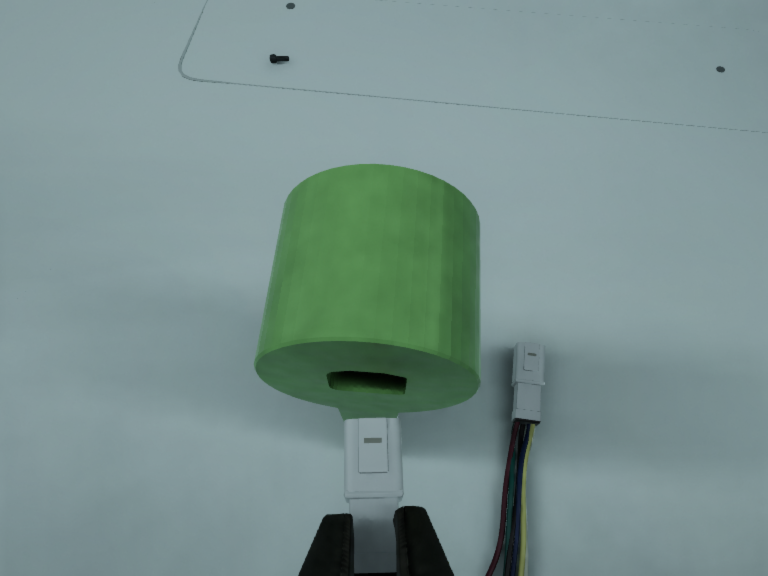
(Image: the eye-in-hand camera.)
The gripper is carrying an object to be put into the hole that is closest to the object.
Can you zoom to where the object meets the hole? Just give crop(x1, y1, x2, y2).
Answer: crop(160, 236, 500, 576)
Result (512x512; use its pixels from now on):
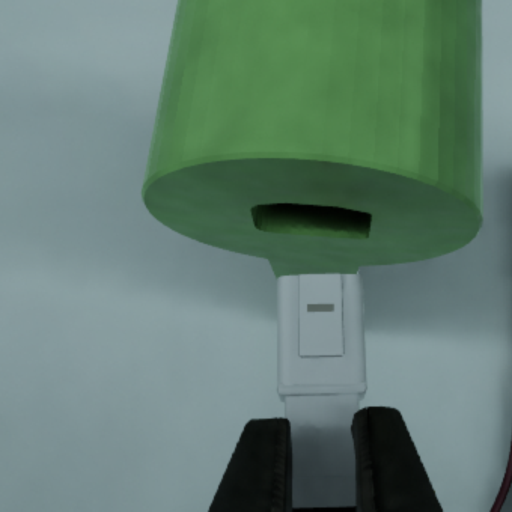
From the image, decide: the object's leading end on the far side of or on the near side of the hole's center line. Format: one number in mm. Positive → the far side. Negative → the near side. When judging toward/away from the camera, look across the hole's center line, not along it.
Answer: -2.9
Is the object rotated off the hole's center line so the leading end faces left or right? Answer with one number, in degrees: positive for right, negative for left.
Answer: -3.4
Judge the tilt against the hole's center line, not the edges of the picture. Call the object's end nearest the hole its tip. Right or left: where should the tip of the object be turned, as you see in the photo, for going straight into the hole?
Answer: right
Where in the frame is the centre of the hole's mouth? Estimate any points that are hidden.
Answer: (311, 221)
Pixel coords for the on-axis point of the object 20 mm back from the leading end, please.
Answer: (316, 448)
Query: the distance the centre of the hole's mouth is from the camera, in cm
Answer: 11.8 cm
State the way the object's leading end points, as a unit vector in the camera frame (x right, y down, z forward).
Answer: [0.02, -0.89, 0.45]
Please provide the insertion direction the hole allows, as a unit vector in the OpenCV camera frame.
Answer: [0.08, -0.89, 0.46]
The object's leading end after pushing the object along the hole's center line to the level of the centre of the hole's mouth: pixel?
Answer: (325, 215)
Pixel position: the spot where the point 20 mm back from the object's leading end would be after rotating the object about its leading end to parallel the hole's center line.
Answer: (306, 447)
